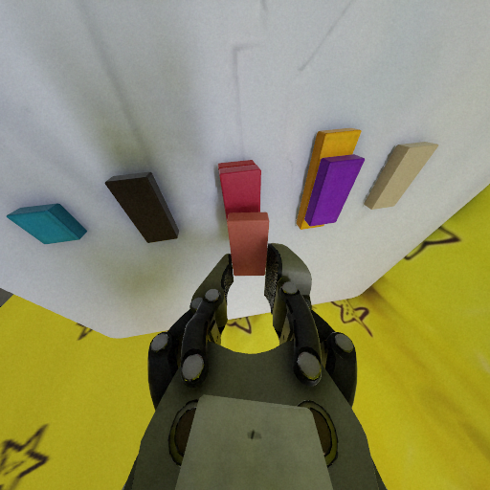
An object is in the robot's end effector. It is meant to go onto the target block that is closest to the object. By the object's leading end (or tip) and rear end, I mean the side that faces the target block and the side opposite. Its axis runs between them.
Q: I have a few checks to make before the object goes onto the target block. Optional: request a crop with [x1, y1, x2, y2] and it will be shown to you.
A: [150, 90, 350, 290]
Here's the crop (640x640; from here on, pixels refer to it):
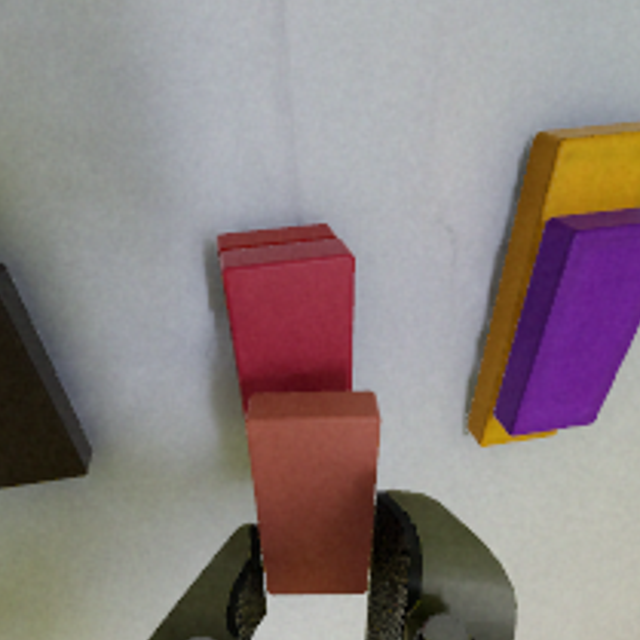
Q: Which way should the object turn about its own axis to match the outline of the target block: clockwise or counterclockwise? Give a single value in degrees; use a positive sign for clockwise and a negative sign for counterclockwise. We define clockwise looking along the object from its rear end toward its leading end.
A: -1.5
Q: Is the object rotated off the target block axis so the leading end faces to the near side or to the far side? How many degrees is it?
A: 6.5° to the far side
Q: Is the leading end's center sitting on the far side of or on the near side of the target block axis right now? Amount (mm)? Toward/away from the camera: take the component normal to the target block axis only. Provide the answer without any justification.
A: 24.0 mm to the far side
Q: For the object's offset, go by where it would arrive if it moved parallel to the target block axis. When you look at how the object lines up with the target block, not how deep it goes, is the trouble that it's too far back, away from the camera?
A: Yes
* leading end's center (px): (314, 489)
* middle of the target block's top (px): (298, 383)
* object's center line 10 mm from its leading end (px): (315, 514)
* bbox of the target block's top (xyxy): [219, 252, 357, 478]
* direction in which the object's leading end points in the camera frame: [0.01, -0.64, 0.77]
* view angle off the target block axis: 32.2°
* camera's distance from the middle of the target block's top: 12.6 cm
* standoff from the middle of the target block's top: 14.7 mm
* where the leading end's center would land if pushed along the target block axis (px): (305, 455)
